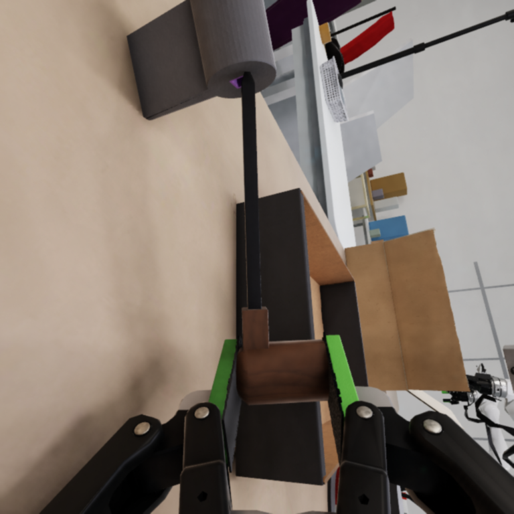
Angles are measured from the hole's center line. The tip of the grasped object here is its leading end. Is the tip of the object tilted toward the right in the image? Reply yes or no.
yes

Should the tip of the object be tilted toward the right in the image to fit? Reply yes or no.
no

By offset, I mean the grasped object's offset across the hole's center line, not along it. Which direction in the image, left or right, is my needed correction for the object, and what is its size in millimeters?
Left, 3.2 mm

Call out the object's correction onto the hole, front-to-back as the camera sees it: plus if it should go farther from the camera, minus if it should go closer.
+7.8 mm

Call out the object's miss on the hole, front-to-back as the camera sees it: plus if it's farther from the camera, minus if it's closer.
-7.8 mm

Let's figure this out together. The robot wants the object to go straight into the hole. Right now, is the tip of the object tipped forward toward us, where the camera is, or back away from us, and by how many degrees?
Back away from us, 5 degrees.

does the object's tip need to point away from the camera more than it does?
no

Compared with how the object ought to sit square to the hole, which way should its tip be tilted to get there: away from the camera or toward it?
Toward it
